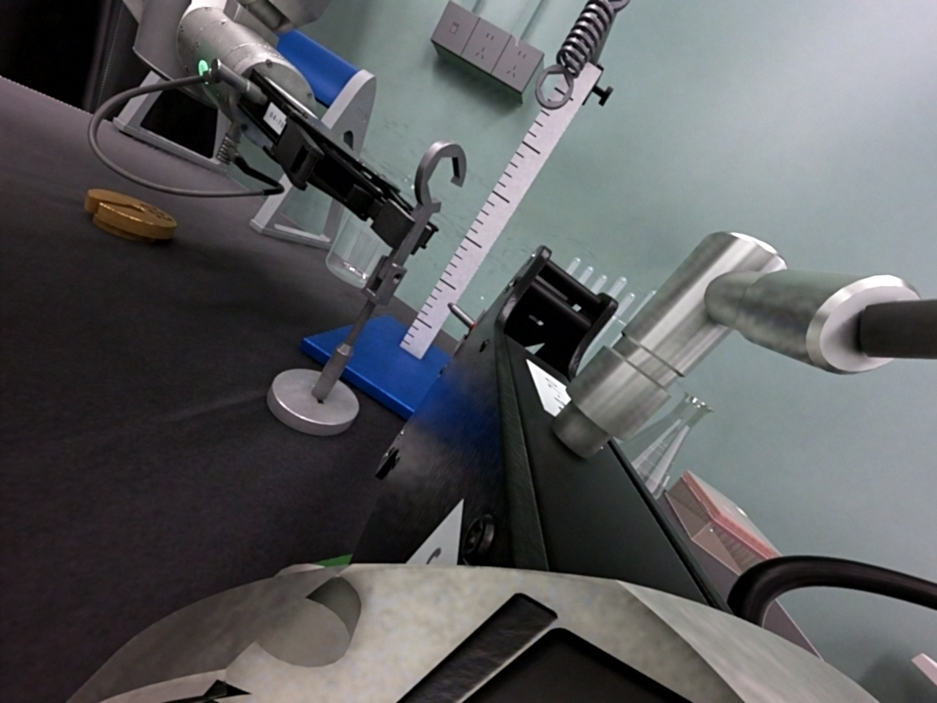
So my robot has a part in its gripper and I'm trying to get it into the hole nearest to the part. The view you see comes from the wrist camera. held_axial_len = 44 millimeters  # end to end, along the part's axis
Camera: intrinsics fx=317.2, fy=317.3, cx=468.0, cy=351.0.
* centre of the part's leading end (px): [448, 303]
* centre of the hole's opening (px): [396, 278]
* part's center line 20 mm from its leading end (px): [473, 326]
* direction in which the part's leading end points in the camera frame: [-0.65, -0.63, 0.42]
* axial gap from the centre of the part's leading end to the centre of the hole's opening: 36.7 mm
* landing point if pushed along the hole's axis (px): [403, 267]
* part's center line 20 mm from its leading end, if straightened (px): [476, 325]

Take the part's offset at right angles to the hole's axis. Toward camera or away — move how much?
1.6 mm away from the camera.

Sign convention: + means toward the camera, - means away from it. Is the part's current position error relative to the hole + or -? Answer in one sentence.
The error is +.

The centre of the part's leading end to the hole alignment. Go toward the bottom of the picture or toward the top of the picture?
down

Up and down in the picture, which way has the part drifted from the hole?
Up

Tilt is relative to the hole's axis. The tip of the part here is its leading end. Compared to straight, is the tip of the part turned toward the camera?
No
